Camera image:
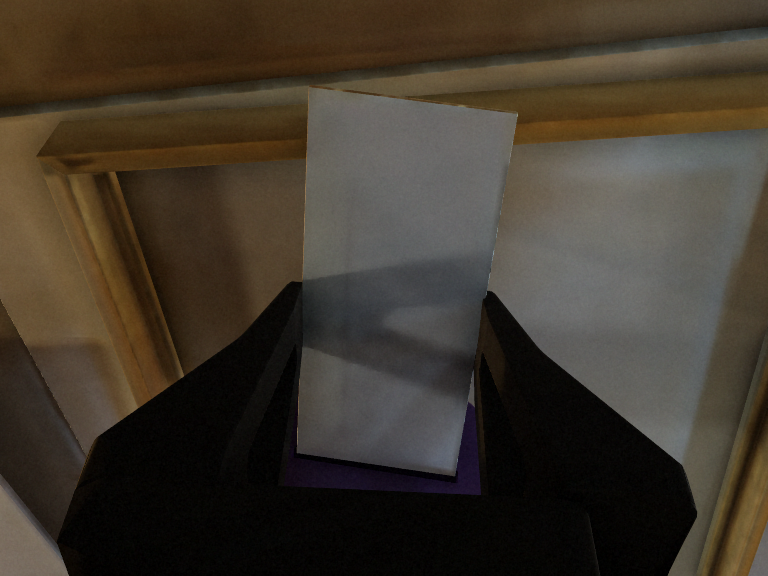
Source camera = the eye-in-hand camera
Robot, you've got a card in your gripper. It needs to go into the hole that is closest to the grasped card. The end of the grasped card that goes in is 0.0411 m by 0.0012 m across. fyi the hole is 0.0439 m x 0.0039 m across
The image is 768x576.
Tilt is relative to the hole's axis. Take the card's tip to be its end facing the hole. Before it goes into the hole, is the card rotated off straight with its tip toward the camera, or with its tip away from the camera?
It's rotated with its tip toward the camera.

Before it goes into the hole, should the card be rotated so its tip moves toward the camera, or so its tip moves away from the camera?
It should be rotated so its tip moves away from the camera.

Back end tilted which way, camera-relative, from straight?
Away from the camera.

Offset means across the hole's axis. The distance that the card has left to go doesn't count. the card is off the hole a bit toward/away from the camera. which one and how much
toward, 1.9 mm

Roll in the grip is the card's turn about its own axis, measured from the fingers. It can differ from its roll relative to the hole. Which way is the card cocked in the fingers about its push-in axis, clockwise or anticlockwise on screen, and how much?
clockwise, 7°

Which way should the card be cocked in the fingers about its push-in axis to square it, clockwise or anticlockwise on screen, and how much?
anticlockwise, 7°
